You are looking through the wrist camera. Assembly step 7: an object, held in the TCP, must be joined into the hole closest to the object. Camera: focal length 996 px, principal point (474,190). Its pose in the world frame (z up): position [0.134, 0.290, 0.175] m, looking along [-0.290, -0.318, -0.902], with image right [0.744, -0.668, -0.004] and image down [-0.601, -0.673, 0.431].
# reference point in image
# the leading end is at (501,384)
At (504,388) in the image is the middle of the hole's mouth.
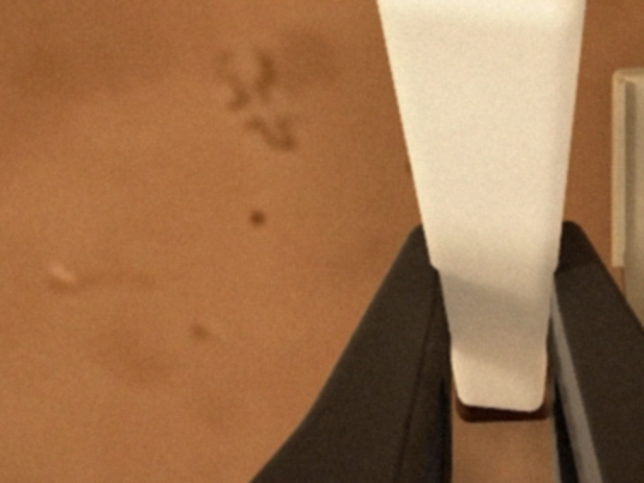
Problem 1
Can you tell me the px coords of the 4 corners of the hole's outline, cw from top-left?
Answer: (455,358), (552,354), (556,419), (455,423)

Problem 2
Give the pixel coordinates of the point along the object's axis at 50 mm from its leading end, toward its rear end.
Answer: (495,244)

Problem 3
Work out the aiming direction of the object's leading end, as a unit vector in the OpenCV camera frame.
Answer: [0.04, 0.43, 0.90]

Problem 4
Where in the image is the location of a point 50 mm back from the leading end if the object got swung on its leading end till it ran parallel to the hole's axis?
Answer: (490,183)

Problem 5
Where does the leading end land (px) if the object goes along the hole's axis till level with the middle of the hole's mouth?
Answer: (501,386)

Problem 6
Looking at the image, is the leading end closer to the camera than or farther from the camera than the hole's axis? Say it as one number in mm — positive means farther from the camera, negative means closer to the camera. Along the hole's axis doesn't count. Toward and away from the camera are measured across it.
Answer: 0.3

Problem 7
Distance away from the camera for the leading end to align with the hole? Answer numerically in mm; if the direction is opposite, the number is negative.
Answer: -0.3

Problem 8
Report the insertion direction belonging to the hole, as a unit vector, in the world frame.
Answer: [-0.54, -0.66, -0.52]

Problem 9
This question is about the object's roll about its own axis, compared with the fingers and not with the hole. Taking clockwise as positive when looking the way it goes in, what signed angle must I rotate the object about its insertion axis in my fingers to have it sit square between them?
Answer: -7°

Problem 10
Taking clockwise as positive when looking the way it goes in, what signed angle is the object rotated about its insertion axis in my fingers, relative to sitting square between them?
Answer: 7°

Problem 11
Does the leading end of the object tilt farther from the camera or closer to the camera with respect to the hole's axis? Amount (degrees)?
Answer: Farther, 8 degrees

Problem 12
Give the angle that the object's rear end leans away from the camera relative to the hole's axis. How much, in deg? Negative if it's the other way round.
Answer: -8

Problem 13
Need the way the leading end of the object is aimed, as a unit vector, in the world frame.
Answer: [-0.50, -0.60, -0.63]

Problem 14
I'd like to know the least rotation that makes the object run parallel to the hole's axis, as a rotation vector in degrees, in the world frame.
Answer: [-6, 5, 0]

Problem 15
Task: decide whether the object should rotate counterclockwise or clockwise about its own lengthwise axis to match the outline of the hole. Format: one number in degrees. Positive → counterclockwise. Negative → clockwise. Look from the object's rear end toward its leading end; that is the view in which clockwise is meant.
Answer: 8

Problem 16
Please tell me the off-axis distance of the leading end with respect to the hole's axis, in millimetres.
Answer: 0.5 mm
